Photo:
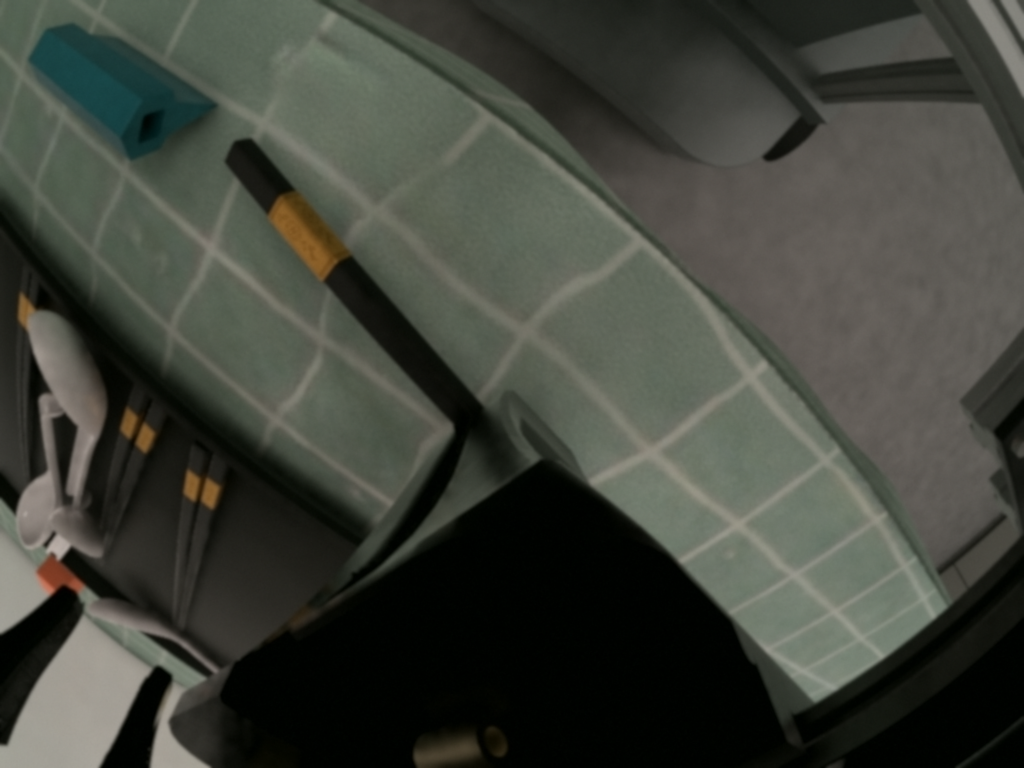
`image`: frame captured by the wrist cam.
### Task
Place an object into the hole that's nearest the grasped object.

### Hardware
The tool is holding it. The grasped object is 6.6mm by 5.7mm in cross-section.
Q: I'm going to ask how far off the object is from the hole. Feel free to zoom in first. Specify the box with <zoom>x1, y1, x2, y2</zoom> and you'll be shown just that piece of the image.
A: <zoom>110, 0, 390, 280</zoom>
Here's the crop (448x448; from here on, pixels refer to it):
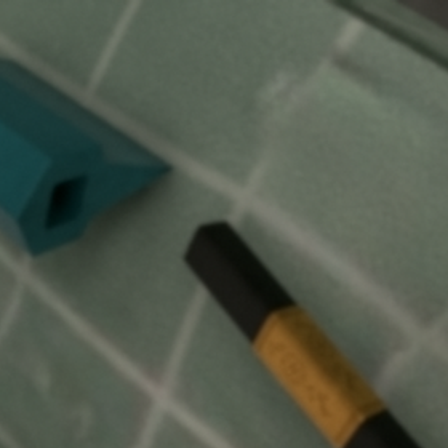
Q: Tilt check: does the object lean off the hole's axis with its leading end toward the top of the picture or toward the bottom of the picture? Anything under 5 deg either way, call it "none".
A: Up
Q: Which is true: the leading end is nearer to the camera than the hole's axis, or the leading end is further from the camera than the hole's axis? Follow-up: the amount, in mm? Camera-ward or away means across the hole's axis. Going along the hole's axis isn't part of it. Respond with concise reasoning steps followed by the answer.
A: Leading end at (202, 237), hole at (66, 201)
Gap along the axis ≈ 29.1 mm
Pushed straight in, it lands at (79, 148)
Its miss has a component of 21.4 px nearer to the camera
Scale that way ≈ 3.94 px/mm
Offset = 21.4 / 3.94 = 5.4 mm
=> 5.4 mm nearer
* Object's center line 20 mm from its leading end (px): (285, 337)
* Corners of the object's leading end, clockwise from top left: (196, 221), (227, 216), (208, 252), (178, 259)
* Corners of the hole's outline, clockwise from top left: (52, 184), (89, 172), (79, 218), (43, 231)
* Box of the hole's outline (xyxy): [43, 172, 89, 231]
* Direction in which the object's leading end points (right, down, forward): [-0.65, -0.74, -0.18]
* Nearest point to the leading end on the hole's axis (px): (185, 292)
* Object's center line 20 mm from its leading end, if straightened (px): (309, 315)
